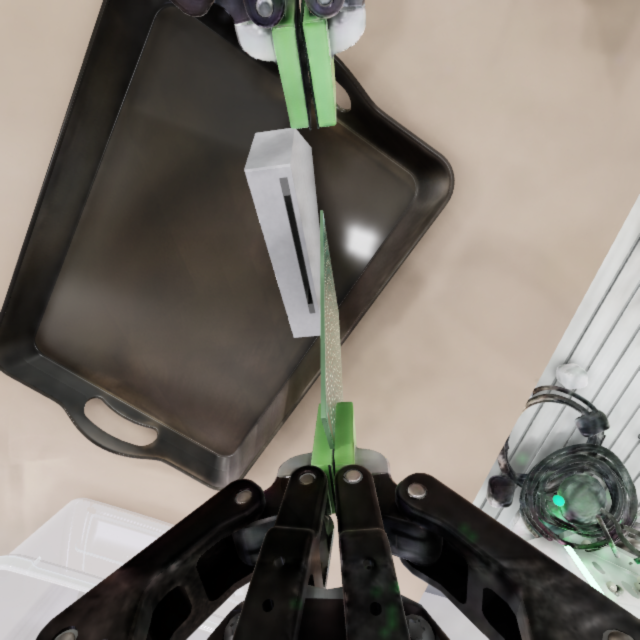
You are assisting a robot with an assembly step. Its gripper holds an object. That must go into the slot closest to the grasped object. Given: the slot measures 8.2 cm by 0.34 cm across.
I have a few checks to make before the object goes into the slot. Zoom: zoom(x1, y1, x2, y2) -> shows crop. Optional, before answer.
zoom(110, 120, 430, 440)
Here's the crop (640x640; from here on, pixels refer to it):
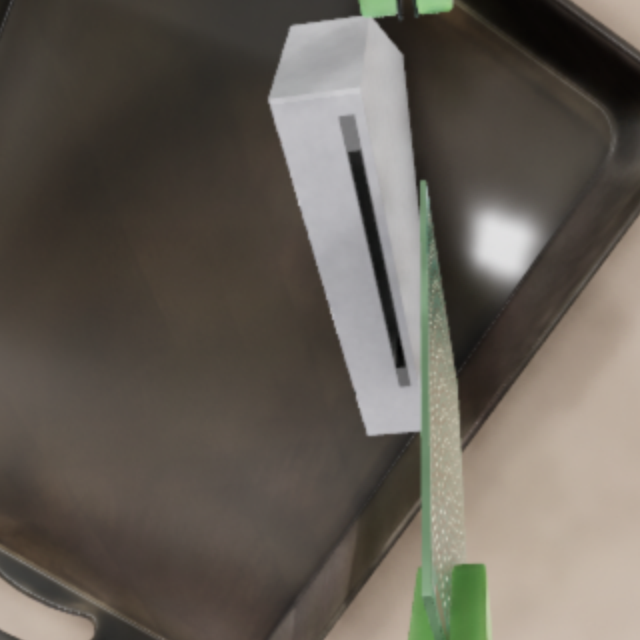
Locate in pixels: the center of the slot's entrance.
(380, 274)
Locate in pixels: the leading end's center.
(441, 297)
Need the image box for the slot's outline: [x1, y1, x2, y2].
[347, 150, 405, 368]
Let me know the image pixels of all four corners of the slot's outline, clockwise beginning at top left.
(347, 151), (360, 150), (405, 367), (396, 368)
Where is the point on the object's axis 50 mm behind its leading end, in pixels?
(445, 420)
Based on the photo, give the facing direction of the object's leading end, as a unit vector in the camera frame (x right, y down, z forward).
[0.00, -0.73, 0.68]
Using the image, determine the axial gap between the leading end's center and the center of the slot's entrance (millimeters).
5.2 mm
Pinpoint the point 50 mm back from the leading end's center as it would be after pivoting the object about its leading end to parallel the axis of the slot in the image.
(445, 422)
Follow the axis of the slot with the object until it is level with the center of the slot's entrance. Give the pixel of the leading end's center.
(440, 286)
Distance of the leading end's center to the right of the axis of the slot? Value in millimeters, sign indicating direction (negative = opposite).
+18.6
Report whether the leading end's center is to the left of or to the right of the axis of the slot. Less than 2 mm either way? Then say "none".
Right
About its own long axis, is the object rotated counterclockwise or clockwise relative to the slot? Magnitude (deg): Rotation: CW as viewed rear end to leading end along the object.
Counterclockwise, 0.7°
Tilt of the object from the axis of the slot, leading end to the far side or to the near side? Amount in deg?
Far side, 0.9°
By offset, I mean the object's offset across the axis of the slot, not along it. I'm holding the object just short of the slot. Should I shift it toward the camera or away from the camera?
I should shift it toward the camera.
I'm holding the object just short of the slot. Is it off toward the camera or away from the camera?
It's off away from the camera.
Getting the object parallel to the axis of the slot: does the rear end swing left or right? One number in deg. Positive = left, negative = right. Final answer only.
+0.1
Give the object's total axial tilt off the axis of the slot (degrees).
0.9°
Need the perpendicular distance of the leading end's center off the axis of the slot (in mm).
19.1 mm
